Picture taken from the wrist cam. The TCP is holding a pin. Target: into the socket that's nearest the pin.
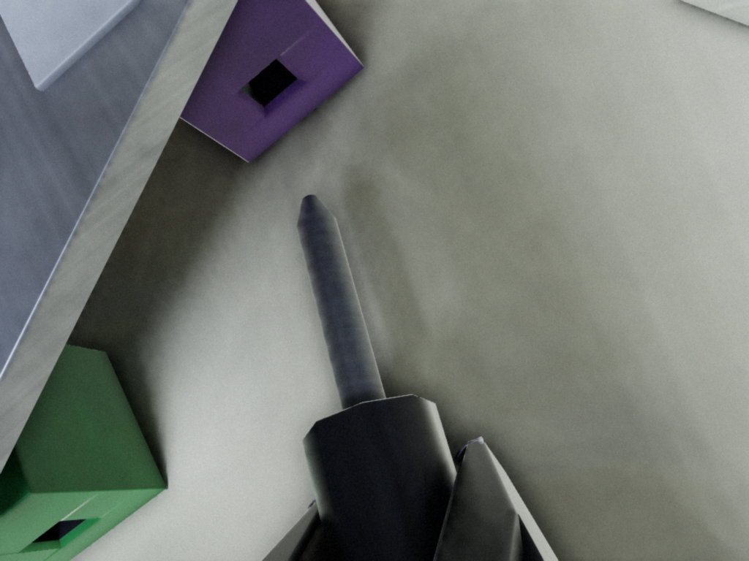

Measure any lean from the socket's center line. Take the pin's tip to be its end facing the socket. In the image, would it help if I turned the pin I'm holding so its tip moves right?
No
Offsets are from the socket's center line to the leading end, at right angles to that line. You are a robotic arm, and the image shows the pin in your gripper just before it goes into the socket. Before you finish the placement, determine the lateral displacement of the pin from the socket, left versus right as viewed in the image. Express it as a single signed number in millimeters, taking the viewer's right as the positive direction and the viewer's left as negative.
-3.5 mm
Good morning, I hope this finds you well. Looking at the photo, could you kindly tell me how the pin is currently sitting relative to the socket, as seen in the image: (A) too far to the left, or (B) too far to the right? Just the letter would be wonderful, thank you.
A
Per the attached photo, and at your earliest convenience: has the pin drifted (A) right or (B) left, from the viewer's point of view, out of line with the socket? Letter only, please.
B
